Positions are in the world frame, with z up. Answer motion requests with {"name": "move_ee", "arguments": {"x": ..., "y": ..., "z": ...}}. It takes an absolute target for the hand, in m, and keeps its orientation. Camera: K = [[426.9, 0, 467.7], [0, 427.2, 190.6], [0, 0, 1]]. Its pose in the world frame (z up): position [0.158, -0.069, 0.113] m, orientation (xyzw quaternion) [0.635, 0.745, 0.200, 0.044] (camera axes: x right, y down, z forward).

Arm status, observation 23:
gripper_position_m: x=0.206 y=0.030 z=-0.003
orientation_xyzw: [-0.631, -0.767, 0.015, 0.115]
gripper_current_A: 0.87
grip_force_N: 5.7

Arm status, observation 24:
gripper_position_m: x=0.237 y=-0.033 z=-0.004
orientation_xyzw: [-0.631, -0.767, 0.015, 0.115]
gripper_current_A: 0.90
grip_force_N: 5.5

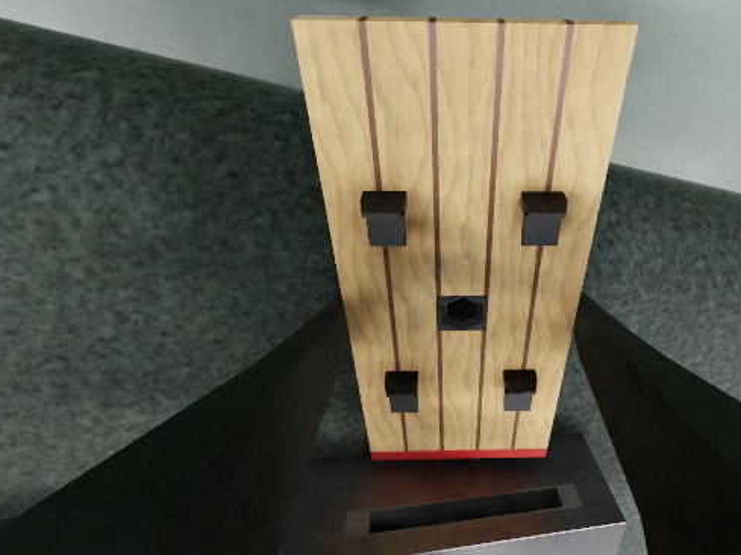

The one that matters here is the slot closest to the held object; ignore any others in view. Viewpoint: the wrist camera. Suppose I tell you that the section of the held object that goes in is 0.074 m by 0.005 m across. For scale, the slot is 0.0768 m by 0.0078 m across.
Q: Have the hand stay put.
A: {"name": "move_ee", "arguments": {"x": 0.237, "y": -0.033, "z": -0.004}}
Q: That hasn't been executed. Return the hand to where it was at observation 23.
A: {"name": "move_ee", "arguments": {"x": 0.206, "y": 0.030, "z": -0.003}}
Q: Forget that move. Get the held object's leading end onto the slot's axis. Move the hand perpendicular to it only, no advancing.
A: {"name": "move_ee", "arguments": {"x": 0.237, "y": -0.032, "z": 0.016}}
